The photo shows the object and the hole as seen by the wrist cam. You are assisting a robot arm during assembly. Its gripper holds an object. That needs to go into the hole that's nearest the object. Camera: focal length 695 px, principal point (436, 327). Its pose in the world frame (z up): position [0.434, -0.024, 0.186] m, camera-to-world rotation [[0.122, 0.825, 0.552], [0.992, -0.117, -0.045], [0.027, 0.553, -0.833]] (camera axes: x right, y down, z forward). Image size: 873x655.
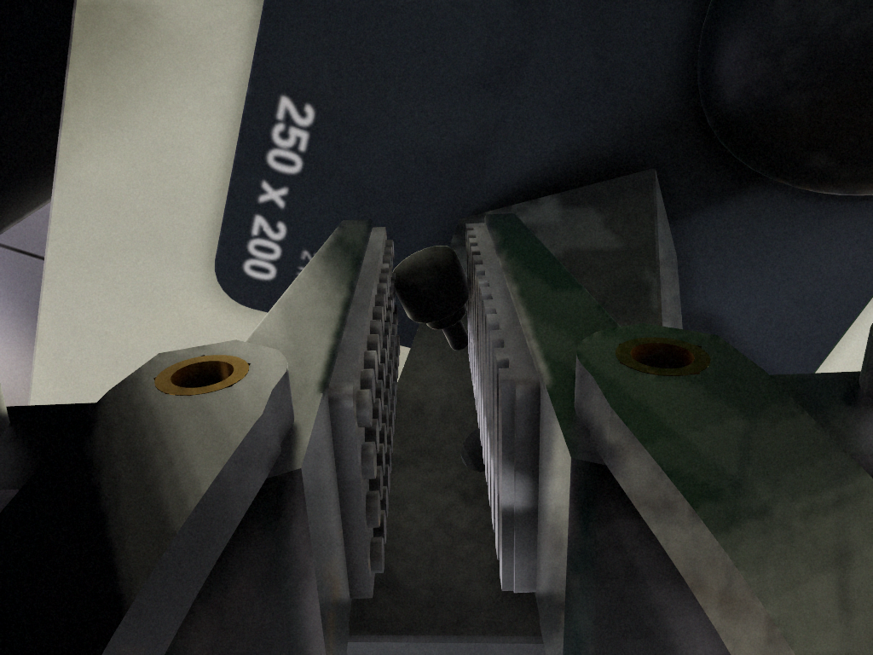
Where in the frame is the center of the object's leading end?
(461, 344)
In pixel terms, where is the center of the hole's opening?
(492, 445)
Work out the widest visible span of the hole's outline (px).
68 px
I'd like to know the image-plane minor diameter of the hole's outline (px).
46 px
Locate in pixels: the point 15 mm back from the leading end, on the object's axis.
(424, 270)
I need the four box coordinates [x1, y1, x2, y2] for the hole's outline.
[460, 420, 525, 471]
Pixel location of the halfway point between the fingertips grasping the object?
(432, 297)
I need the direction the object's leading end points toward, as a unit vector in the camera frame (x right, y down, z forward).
[0.39, 0.76, 0.53]
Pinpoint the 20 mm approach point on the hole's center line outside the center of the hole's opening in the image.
(449, 359)
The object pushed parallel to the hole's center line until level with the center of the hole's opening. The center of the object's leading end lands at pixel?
(501, 428)
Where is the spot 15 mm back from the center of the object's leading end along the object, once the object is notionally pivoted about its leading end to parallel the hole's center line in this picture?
(425, 270)
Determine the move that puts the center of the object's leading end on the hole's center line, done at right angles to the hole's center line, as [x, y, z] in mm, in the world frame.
[0.6, -2.0, 3.4]
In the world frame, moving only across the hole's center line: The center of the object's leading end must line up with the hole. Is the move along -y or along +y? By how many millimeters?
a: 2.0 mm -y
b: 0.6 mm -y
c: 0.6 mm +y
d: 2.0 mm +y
a
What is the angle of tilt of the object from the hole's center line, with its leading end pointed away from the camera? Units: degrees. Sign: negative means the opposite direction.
0
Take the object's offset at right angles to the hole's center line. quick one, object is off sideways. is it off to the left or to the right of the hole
to the right
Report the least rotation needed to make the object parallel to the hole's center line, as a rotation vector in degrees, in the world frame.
[0, -1, 0]
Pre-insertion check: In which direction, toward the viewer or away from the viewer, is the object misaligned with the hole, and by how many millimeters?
Away from the viewer, 2.9 mm
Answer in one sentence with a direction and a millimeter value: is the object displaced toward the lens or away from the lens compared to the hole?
It is displaced 2.9 mm away from the lens.
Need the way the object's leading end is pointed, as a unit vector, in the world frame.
[0.96, 0.27, -0.01]
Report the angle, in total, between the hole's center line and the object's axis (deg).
1 degree
